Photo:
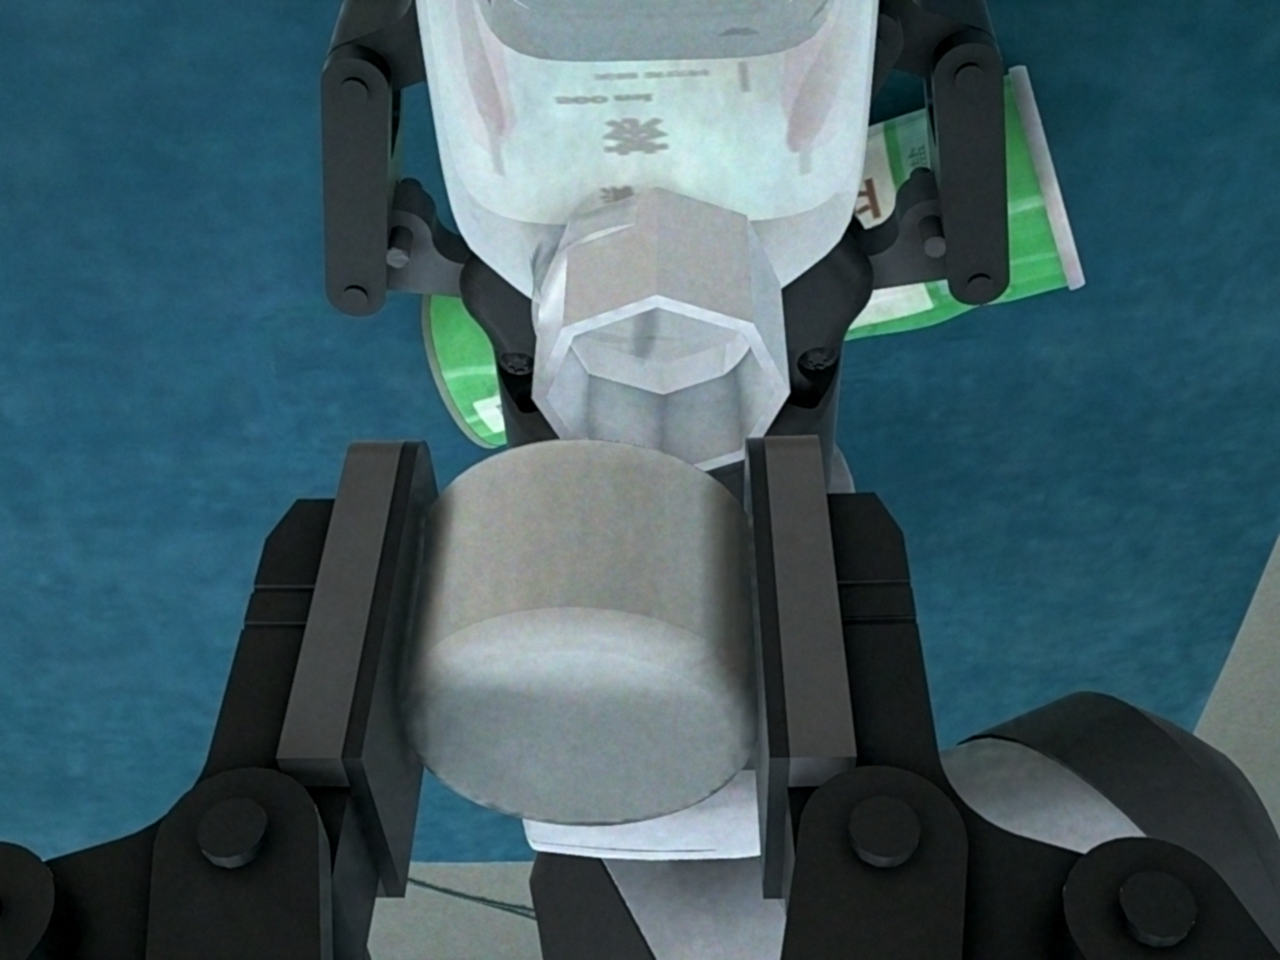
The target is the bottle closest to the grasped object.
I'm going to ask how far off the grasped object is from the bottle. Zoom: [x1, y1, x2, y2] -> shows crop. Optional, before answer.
[230, 150, 950, 870]
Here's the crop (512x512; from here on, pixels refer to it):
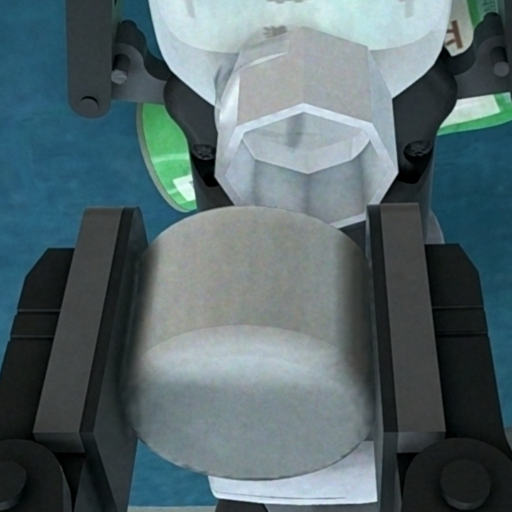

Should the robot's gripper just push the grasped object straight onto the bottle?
Not yet. Shift the grasped object 6.6 mm right and 4.1 mm towards the camera. Then guide it straight on.

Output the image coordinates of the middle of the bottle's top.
[305, 174]

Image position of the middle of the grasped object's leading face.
[256, 288]

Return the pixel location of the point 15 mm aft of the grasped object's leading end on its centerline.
[251, 378]

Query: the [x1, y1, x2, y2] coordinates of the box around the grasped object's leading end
[137, 203, 375, 359]

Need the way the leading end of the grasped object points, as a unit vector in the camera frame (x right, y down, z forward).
[0.02, -0.73, 0.69]

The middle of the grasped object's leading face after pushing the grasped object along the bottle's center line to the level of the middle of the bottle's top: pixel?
[260, 193]
